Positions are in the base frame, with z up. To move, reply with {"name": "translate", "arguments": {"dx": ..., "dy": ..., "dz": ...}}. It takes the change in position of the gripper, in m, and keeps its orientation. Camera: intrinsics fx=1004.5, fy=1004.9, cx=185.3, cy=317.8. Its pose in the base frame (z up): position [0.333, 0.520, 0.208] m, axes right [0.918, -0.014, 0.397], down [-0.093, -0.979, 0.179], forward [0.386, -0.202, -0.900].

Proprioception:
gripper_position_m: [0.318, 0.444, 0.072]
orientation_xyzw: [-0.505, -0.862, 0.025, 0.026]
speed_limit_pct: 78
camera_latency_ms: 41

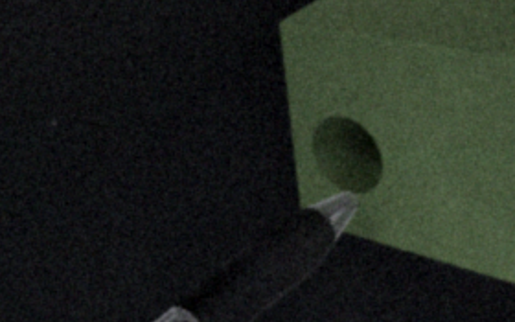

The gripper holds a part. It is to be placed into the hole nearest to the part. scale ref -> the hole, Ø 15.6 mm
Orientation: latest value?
[-0.505, -0.862, 0.025, 0.026]
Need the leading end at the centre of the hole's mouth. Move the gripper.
{"name": "translate", "arguments": {"dx": 0.003, "dy": 0.007, "dz": -0.007}}
